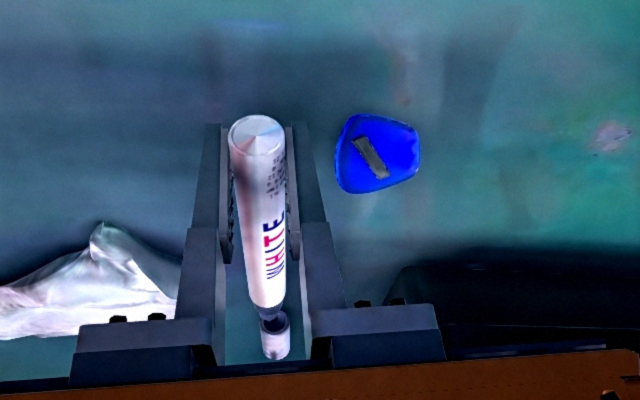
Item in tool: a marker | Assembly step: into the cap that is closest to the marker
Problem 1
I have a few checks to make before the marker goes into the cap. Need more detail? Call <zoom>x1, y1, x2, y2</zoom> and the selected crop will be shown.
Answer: <zoom>220, 260, 320, 360</zoom>
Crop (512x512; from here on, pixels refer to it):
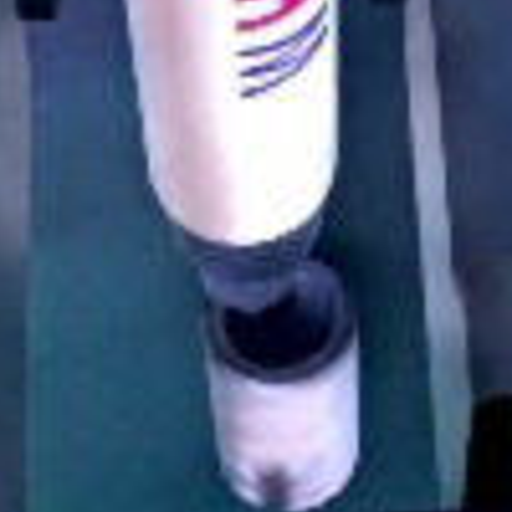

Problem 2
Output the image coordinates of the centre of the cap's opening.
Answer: [279, 317]

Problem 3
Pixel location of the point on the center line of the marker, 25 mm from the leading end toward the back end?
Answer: [245, 202]

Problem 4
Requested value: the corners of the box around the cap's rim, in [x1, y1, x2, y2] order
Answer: [223, 268, 335, 368]

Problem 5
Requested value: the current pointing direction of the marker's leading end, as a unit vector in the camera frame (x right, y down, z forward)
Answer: [-0.05, 0.56, 0.83]

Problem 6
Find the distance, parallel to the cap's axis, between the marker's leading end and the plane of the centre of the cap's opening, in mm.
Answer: 6.8 mm

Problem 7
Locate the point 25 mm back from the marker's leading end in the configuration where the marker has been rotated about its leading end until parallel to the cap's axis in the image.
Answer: [241, 163]

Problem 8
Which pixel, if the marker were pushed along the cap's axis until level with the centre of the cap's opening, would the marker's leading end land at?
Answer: [256, 341]

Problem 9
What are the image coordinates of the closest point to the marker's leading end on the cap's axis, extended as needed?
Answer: [277, 281]

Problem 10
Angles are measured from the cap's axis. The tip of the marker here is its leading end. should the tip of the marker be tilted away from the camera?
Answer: no

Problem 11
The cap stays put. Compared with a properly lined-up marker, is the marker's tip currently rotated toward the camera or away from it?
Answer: The tip is rotated 9° away from the camera.

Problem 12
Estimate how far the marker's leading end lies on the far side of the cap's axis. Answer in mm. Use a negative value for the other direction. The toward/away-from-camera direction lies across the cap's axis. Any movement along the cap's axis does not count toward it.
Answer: -2.5

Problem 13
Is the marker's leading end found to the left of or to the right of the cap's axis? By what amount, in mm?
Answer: left, 2.5 mm
